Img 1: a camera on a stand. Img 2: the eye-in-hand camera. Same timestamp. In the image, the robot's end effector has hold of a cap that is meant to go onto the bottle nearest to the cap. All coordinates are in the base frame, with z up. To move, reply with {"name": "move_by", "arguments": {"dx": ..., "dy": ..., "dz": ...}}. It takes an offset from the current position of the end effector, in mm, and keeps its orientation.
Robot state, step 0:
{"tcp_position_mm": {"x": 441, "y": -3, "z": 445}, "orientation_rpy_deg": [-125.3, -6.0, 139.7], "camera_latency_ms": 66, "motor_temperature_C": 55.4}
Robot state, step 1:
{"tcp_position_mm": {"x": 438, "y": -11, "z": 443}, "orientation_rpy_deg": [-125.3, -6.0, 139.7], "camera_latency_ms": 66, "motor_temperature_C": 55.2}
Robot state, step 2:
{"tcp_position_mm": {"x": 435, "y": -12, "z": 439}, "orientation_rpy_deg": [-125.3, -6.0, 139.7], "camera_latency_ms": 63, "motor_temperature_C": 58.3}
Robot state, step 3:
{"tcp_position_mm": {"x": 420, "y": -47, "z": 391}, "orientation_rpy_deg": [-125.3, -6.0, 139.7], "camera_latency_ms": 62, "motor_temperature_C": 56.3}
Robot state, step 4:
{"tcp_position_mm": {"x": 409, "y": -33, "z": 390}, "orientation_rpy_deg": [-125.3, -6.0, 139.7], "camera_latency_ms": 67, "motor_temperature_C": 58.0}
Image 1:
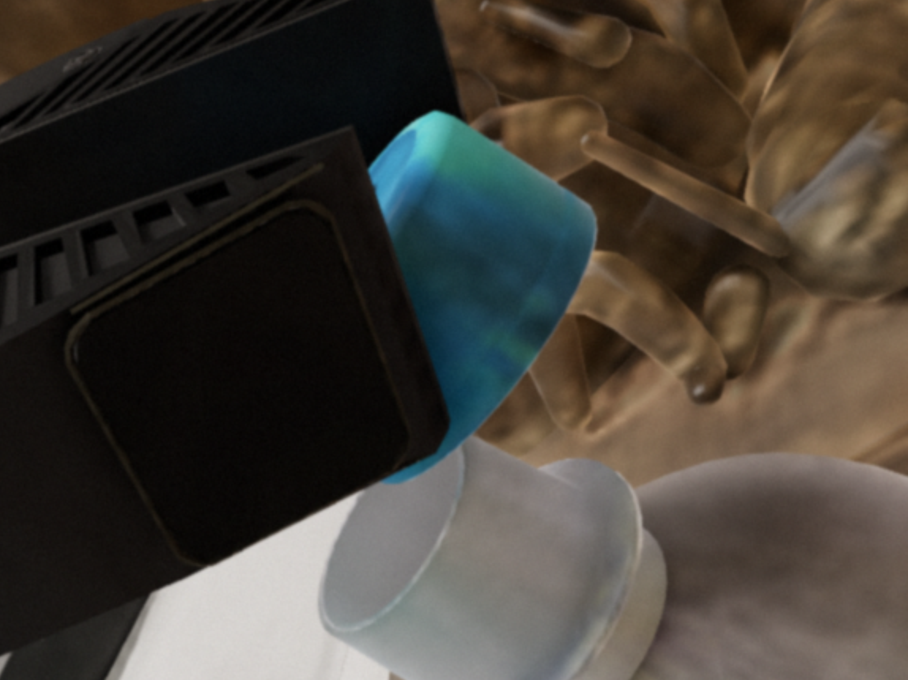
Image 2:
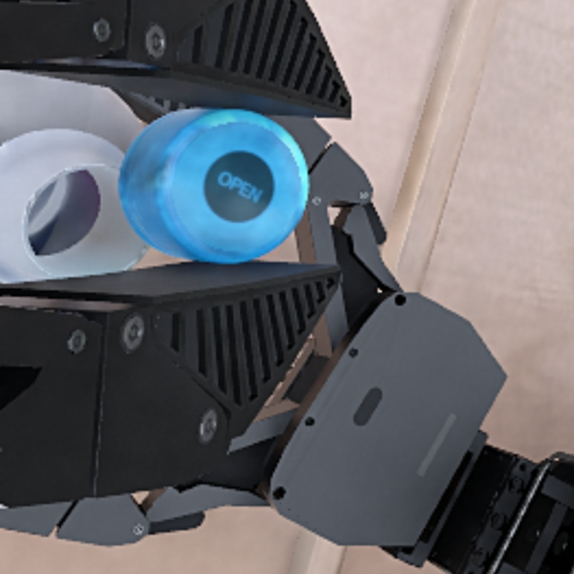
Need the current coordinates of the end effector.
{"x": 409, "y": -33, "z": 390}

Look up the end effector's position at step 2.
{"x": 435, "y": -12, "z": 439}

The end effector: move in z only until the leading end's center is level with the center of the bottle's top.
{"name": "move_by", "arguments": {"dx": 0, "dy": 0, "dz": -4}}
